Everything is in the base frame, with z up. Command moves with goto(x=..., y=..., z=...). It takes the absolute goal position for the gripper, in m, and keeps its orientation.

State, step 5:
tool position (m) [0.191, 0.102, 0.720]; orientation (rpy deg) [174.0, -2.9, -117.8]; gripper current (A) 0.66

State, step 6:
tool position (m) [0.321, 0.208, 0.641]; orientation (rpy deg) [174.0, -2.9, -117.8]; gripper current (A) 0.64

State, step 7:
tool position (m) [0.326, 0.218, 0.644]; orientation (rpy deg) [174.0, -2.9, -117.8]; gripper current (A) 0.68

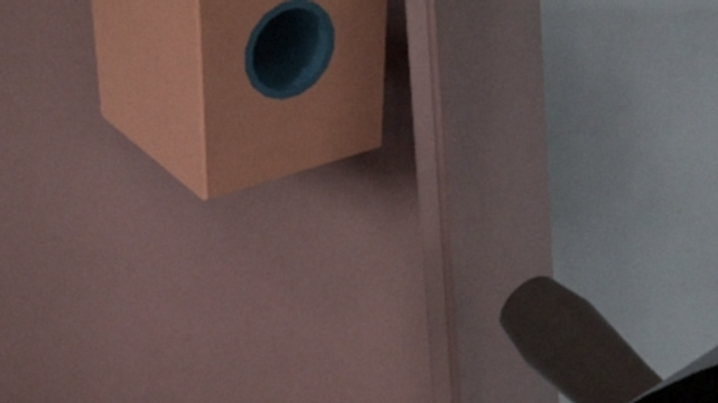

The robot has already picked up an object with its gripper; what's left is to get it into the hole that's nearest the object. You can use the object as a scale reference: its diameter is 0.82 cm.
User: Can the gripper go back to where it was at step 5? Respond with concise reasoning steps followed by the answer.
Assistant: Now at [0.326, 0.218, 0.644]
Move by [-0.135, -0.116, 0.076]
x: 0.326 - 0.135 = 0.191
y: 0.218 - 0.116 = 0.102
z: 0.644 + 0.076 = 0.720
=> goto(x=0.191, y=0.102, z=0.720)
